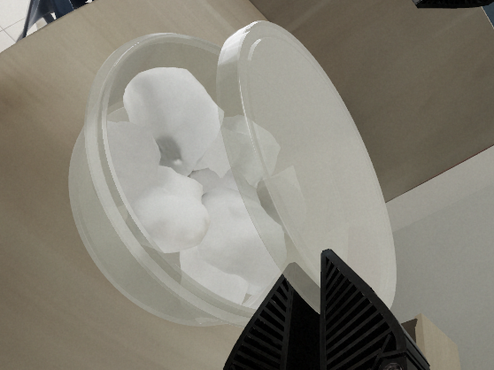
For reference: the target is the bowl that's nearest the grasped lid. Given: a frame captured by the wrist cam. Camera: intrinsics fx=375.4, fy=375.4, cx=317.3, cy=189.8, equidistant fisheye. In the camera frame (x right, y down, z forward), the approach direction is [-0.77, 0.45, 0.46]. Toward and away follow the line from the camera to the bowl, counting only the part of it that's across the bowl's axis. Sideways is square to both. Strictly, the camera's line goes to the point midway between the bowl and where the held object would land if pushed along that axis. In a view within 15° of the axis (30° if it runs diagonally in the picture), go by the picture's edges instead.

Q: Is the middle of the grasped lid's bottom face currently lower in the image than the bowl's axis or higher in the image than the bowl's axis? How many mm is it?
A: 23.4 mm lower
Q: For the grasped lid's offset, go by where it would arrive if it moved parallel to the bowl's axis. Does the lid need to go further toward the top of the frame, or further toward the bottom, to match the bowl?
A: Further toward the top
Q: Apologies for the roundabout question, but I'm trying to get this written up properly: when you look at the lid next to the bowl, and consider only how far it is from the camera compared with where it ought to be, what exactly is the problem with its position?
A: It's too far from the camera
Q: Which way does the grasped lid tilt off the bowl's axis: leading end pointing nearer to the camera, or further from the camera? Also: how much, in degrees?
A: 6° nearer
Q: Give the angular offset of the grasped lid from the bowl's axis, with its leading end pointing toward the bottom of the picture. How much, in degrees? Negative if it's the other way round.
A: -9
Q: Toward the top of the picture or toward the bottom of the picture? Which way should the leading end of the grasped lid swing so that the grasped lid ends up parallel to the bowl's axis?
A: down
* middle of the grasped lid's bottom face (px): (320, 169)
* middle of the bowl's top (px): (249, 157)
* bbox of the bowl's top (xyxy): [100, 33, 347, 318]
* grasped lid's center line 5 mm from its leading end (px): (329, 165)
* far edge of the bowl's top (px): (308, 127)
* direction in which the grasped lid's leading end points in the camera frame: [-0.87, 0.35, 0.35]
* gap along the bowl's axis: 15.2 mm
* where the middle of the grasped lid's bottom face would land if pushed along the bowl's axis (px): (297, 183)
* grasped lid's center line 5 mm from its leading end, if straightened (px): (328, 164)
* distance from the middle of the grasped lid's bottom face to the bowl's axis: 33.2 mm
